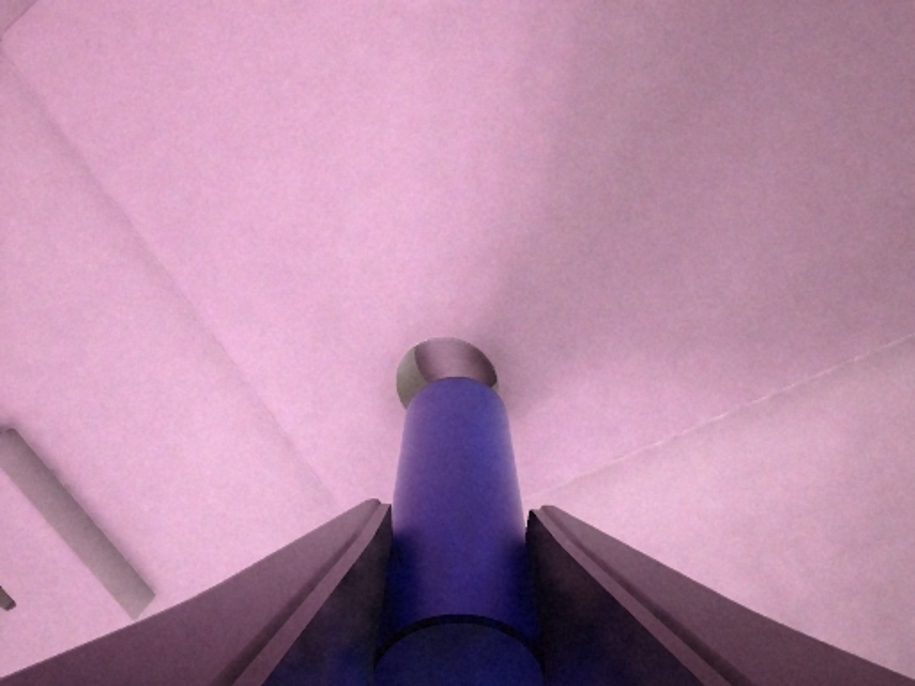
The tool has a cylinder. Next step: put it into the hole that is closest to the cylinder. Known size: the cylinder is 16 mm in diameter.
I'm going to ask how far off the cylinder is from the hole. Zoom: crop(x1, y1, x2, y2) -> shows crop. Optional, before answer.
crop(180, 176, 690, 686)
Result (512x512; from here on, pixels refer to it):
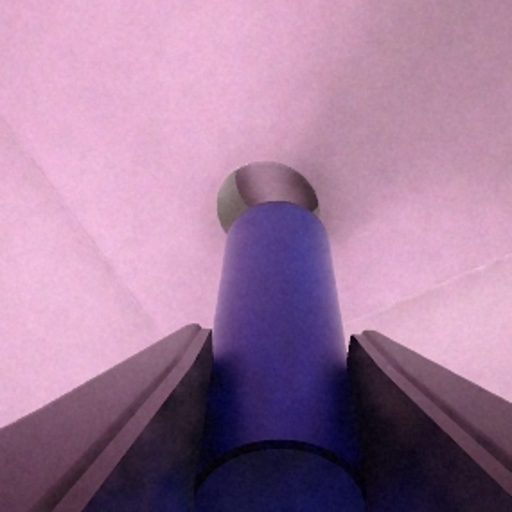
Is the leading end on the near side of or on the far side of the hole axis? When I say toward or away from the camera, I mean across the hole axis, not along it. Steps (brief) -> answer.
Leading end at (277, 246), hole at (267, 210)
Gap along the axis ≈ 7.4 mm
Pushed straight in, it lands at (284, 225)
Its miss has a component of 7.3 px to the far side
Scale that way ≈ 5.46 px/mm
Offset = 7.3 / 5.46 = 1.3 mm
=> Far side
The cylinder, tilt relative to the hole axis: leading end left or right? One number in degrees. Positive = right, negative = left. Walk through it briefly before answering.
Leading end at (277, 246)
30 mm back along its center line: (278, 373)
If it were straight, that would be at (233, 370)
The difference has a component of 42.7 px right
At about 8.93 px/mm, that's 42.7 / 8.93 = 4.8 mm
Its rear end leans asin(4.8 / 30) = 9° that way, so its leading end points left
=> -9
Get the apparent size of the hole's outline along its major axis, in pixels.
104 px
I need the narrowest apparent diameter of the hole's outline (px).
91 px
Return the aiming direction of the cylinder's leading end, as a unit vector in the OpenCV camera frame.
[-0.01, -0.36, 0.93]
